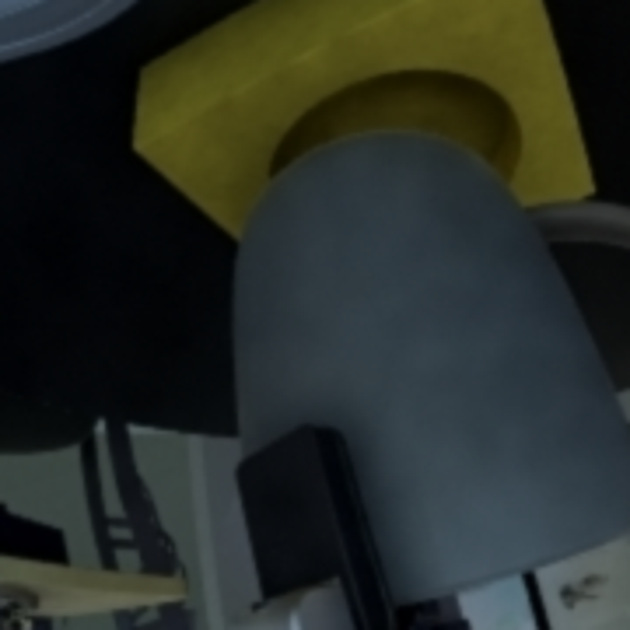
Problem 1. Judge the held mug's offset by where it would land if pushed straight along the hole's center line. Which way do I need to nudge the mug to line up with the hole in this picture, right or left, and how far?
Right, 11.3 mm
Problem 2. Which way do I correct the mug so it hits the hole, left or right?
right
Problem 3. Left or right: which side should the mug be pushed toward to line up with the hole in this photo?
right
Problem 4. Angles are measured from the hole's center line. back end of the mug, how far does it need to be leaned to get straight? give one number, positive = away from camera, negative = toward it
-3.2°
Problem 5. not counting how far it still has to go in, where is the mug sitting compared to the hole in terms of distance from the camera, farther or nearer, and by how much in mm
nearer, 3.8 mm
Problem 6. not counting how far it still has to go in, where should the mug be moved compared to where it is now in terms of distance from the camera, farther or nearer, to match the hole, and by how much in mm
farther, 3.8 mm
